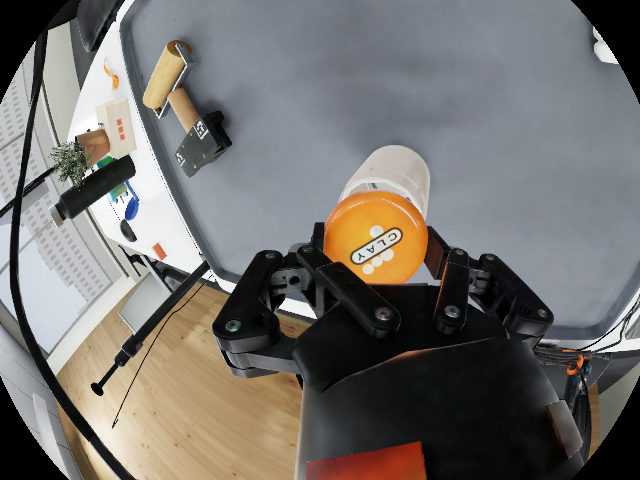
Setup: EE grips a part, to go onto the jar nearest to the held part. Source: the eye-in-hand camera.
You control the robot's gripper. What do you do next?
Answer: Tilt the part's back end 17° to the left and 24° away from the viewer, pivoting on its leading end. Move the part 3 mm to the left and 5 mm toward the viewer. Then slide it straight on.
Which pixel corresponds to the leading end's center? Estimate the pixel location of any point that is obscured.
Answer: (374, 240)
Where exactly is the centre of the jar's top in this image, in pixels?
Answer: (378, 219)
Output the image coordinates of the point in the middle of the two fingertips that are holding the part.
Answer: (373, 230)
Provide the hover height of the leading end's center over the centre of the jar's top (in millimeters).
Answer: 19 mm
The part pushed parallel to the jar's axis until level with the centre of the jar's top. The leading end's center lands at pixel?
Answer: (380, 225)
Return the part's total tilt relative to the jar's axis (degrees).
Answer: 29°
